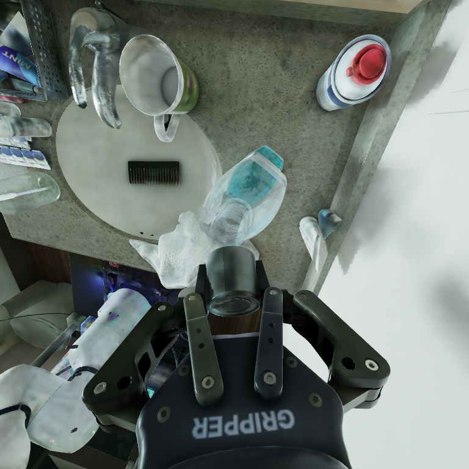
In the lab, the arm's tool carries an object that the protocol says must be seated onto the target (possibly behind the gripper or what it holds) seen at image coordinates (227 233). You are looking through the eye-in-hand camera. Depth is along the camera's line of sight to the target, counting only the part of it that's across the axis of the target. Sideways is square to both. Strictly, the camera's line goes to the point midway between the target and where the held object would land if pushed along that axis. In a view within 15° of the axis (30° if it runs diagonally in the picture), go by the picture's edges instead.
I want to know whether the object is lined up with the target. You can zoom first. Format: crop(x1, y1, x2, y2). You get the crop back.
crop(150, 200, 290, 340)
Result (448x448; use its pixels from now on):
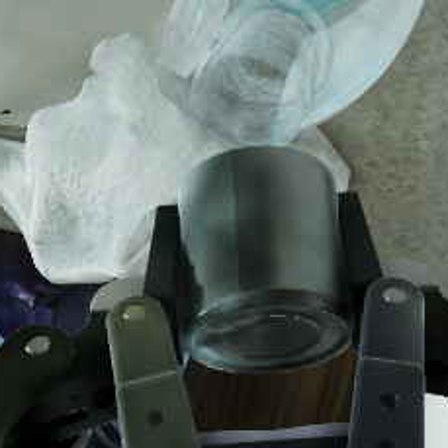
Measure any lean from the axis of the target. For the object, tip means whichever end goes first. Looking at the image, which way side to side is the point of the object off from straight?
Left
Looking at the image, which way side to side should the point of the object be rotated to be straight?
Right
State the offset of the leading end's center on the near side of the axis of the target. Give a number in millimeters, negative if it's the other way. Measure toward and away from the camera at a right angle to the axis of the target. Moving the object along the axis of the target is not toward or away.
-11
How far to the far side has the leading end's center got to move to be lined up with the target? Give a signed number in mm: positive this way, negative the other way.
-11
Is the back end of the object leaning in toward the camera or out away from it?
away
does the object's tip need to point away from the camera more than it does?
yes
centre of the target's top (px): (246, 105)
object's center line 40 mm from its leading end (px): (269, 333)
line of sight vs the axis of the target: 29°
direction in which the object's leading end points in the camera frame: [-0.08, -0.74, 0.67]
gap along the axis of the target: 23 mm
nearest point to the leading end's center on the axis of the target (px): (227, 143)
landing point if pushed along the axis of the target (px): (272, 150)
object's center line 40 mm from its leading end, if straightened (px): (221, 293)
